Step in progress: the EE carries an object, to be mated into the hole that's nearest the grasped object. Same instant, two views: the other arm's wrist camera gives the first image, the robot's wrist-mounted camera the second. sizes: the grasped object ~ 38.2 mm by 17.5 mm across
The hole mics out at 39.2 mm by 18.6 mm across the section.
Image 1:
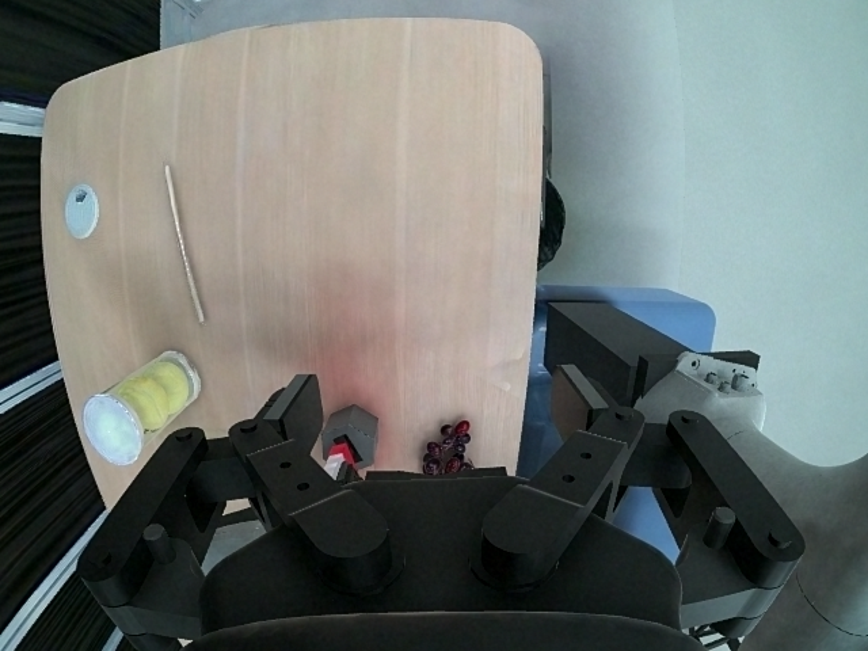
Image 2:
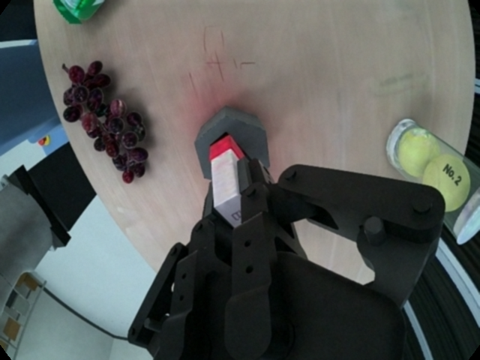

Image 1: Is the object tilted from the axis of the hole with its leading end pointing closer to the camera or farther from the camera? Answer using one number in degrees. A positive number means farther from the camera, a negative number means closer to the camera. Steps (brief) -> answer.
If it were straight, the object would be seen about 35° from end-on
It's seen about 32° from end-on
Its tail end leans 35 - 32 = 3° closer to the camera, so its leading end points farther from the camera
So: 3

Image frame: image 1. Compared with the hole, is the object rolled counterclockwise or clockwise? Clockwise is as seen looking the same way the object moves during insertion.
clockwise

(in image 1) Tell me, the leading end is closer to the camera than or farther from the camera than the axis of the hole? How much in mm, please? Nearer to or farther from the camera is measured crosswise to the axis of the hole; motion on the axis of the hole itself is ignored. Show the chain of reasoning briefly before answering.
Image 1: leading end at (345, 459), hole at (347, 450)
Image 2: leading end at (233, 159), hole at (233, 155)
Let g be the gap along the axis, d the offset away from image 1's camera, and s the offset to the right in image 1
s ≈ 0.4 mm
In image 1 it looks 10.6 mm out along the axis: 0.56 g + 0.83 d = 10.6
In image 2 it looks 3.2 mm out along the axis: 0.4 g - 0.91 d - 0.12 s = 3.2
Solving: g = 14.7 mm, d = 2.9 mm
So: 2.9 mm farther

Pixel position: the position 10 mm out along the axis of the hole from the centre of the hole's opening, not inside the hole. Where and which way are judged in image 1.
(346, 454)

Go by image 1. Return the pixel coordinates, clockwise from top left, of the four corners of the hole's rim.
(332, 439), (346, 433), (363, 460), (349, 465)

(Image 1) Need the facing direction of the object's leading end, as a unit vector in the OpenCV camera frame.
[0.00, -0.20, 0.98]

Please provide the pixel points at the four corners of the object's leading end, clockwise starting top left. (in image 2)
(209, 146), (229, 134), (255, 171), (236, 181)

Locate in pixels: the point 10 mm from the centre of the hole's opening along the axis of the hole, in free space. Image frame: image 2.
(233, 160)

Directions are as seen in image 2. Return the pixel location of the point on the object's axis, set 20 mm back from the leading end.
(235, 173)

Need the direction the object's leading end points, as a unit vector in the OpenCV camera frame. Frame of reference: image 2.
[-0.10, -0.56, 0.82]

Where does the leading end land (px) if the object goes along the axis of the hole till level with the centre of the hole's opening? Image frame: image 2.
(233, 151)

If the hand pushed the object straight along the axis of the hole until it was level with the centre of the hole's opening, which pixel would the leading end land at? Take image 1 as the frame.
(347, 452)
